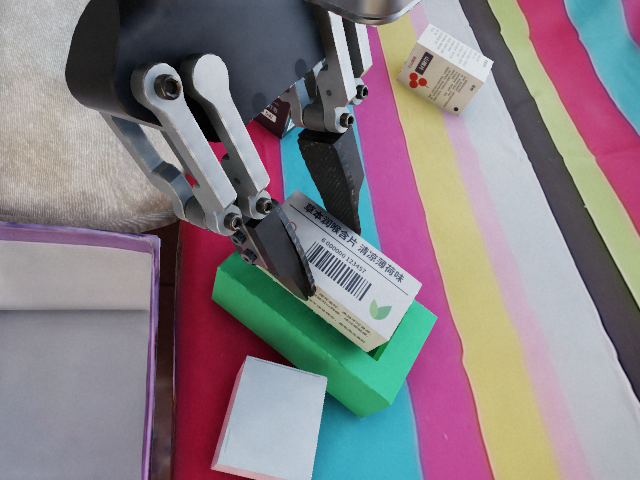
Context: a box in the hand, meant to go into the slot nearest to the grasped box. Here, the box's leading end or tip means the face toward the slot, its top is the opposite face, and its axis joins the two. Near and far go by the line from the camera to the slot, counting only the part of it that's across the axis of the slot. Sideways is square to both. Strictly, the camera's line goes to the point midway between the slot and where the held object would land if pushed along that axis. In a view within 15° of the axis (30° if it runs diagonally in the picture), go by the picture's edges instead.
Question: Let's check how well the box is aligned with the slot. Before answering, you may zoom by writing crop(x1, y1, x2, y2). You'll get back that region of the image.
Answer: crop(150, 130, 430, 410)
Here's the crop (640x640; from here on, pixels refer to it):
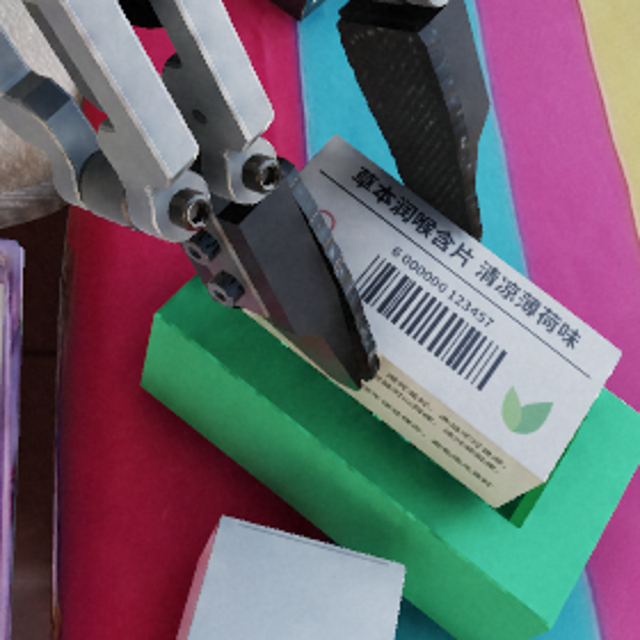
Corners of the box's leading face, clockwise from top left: (312, 192), (570, 390), (494, 510), (218, 293)
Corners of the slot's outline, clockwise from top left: (335, 219), (589, 414), (520, 531), (245, 314)
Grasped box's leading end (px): (398, 343)

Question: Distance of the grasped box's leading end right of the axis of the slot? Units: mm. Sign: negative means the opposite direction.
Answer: -7.1
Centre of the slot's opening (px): (422, 365)
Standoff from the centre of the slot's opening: 6.5 mm

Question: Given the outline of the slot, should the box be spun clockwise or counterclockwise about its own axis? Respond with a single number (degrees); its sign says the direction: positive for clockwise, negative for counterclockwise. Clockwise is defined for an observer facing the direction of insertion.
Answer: 1

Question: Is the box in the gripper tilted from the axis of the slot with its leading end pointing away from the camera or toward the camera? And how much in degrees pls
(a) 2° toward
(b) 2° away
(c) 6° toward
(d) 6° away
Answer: d
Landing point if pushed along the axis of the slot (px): (390, 356)
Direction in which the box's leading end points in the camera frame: [-0.25, 0.43, 0.87]
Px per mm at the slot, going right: 4.5
